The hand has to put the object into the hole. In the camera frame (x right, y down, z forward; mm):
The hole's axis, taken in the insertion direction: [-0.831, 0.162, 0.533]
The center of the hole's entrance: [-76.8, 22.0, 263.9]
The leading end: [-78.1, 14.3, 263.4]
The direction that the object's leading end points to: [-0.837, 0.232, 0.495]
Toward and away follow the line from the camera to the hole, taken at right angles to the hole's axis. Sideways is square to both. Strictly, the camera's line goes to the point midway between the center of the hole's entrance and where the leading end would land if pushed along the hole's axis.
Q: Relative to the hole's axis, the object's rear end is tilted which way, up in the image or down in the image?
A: Up

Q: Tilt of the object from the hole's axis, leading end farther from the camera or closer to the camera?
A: Closer

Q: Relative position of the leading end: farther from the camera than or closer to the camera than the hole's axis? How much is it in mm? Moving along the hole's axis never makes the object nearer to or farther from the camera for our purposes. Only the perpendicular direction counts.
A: 0.5 mm closer

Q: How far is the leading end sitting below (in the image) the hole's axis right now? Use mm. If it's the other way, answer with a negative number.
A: -7.7
